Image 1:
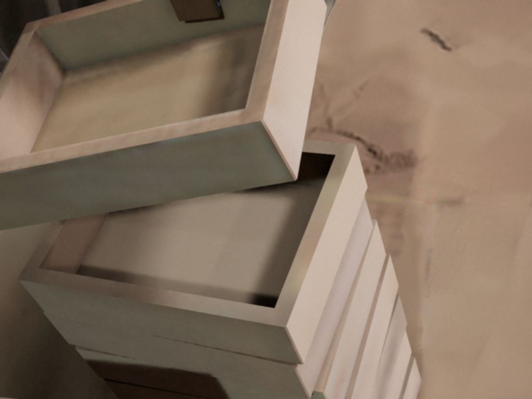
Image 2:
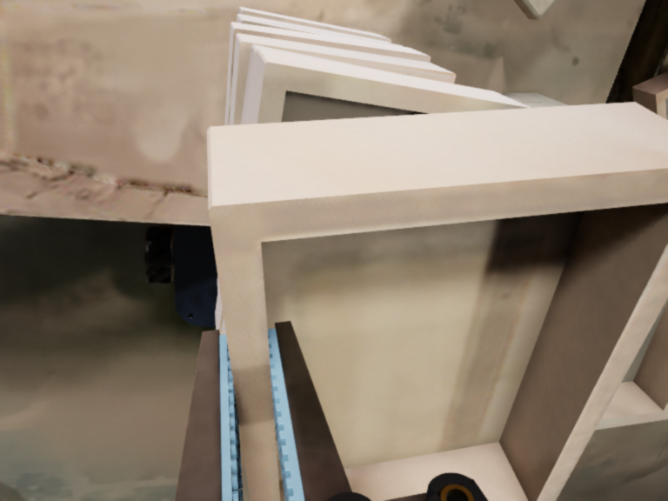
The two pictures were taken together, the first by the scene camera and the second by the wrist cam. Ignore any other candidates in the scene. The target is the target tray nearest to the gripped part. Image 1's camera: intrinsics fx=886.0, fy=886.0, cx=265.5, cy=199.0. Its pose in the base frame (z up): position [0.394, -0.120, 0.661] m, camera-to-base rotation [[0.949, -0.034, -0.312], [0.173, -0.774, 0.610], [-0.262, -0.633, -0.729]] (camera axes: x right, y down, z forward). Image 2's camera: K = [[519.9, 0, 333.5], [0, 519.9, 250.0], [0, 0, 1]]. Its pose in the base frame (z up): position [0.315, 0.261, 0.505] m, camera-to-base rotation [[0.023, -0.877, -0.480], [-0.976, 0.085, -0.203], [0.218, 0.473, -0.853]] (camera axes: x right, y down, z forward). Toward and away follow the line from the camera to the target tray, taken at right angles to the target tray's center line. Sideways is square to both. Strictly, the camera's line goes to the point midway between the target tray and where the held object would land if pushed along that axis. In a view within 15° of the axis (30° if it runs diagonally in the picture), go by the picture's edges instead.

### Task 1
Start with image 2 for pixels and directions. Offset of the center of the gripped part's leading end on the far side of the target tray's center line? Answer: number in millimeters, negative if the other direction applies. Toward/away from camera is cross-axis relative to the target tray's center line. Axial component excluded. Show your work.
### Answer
Image 2: leading end at (404, 331), target tray at (366, 260)
Image 1: leading end at (162, 118), target tray at (186, 211)
Let g be the gap along the axis, d the offset away from image 2's camera, and s the offset to the right in image 2
s ≈ -0.6 mm
In image 2 it looks 31.0 mm out along the axis: 0.56 g + 0.83 d = 31.0
In image 1 it looks 11.9 mm across the axis (right is positive): -0.99 d - 0.11 s = 11.9
Solving: g = 73.1 mm, d = -12.0 mm
Answer: -12.0

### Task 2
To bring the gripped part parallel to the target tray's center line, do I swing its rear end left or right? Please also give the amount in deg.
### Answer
right, 5 degrees

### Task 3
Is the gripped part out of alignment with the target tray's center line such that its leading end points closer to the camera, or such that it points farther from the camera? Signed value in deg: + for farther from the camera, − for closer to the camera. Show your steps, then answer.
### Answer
If it were straight, the gripped part would be seen about 43° from end-on
It's seen about 50° from end-on
Its rear end leans 50 - 43 = 7° farther from the camera, so its leading end points closer to the camera
Answer: -7

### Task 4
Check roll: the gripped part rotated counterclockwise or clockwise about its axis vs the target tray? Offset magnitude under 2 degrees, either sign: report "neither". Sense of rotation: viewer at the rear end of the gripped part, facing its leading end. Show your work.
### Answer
Across its leading end, its midline runs from (236, 353) to (555, 311)
Matched to the target tray, that would run from (237, 327) to (543, 334)
So it's rolled about 12° counterclockwise
Answer: counterclockwise
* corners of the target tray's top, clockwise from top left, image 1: (110, 123), (357, 143), (286, 328), (16, 279)
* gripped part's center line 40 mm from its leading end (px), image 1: (125, 64)
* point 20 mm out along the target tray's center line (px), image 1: (175, 190)
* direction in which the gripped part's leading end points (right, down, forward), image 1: [0.39, 0.63, 0.67]
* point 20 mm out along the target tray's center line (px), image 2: (378, 280)
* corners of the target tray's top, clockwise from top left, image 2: (264, 60), (536, 108), (432, 390), (221, 391)
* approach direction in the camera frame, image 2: [-0.22, -0.47, 0.85]
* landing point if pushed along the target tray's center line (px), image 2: (356, 244)
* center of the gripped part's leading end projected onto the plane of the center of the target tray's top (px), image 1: (204, 203)
